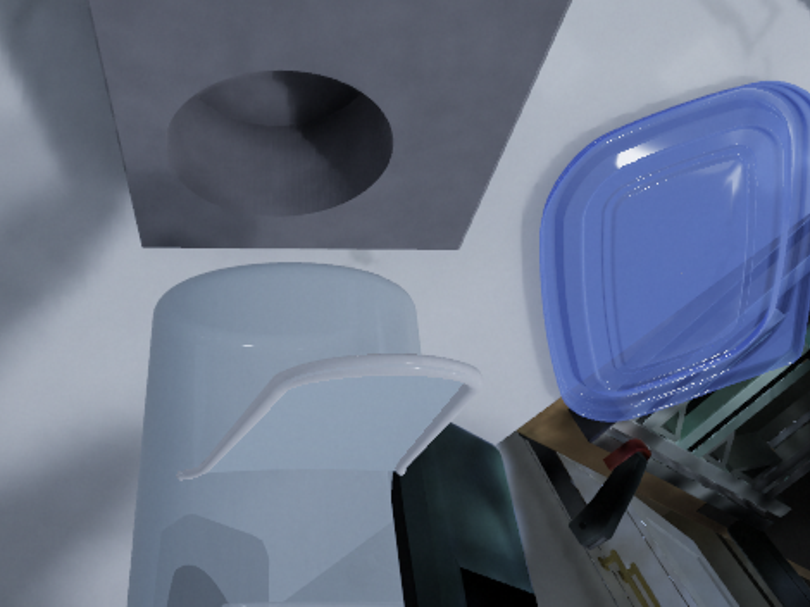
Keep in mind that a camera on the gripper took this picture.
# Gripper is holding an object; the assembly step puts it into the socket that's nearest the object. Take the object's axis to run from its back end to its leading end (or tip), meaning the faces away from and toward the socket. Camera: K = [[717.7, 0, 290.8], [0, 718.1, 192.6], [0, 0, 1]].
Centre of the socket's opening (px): [279, 152]
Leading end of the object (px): [284, 303]
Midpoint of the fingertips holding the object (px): [319, 473]
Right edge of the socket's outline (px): [392, 151]
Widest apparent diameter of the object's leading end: 254 px
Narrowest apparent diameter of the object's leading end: 81 px
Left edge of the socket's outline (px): [165, 154]
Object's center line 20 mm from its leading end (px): [286, 421]
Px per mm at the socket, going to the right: 4.8
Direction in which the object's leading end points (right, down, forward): [-0.02, -0.89, 0.45]
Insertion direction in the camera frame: [-0.02, -0.81, 0.59]
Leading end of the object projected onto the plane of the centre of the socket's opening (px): [281, 142]

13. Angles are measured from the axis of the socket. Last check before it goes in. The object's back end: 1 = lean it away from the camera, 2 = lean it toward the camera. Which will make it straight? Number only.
2

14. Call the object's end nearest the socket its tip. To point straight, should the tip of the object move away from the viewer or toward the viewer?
away

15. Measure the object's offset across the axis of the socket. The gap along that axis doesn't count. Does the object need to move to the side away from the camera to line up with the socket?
Yes

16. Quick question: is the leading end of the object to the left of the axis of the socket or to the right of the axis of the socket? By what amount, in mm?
0.5 mm right
